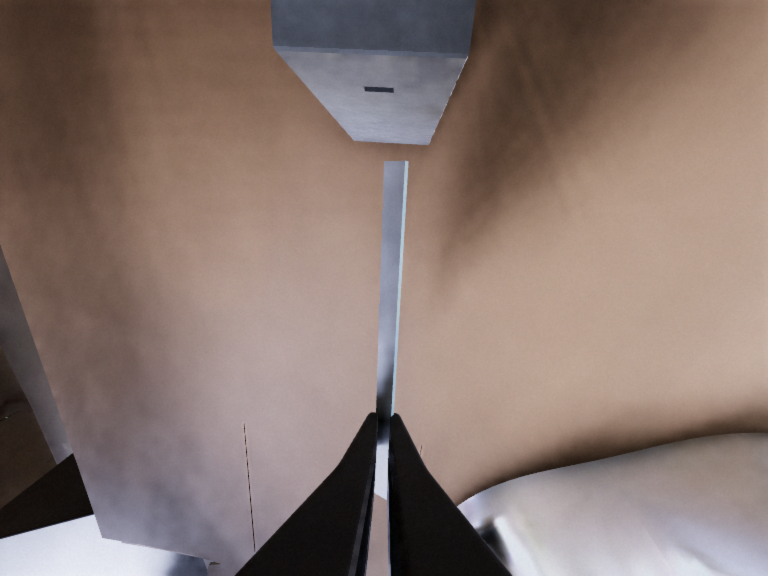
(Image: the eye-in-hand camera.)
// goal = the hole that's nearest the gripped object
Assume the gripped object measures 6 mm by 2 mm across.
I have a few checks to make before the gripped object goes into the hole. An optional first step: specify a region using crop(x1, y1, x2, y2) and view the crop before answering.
crop(270, 30, 490, 250)
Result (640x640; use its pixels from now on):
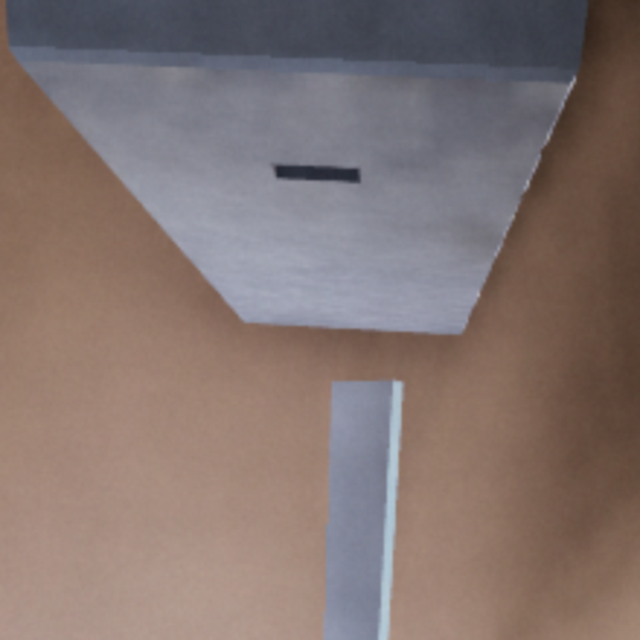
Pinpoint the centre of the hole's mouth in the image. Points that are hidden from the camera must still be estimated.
x=316, y=173
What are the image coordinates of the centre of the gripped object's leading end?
x=367, y=382
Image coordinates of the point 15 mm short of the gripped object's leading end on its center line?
x=359, y=556
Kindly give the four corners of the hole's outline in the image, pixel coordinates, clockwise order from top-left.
x=270, y=164, x=359, y=168, x=360, y=182, x=276, y=178
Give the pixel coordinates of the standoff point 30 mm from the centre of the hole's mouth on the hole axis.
x=298, y=546
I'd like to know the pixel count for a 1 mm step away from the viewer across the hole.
4.5
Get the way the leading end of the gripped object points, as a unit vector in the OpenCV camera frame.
[0.04, -0.95, -0.32]
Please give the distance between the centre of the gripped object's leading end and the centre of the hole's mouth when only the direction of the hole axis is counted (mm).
15.6
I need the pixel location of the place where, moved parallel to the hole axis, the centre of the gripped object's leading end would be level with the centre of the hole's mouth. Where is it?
x=381, y=175
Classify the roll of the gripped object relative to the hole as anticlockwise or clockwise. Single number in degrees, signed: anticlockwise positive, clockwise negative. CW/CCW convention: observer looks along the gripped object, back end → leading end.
25
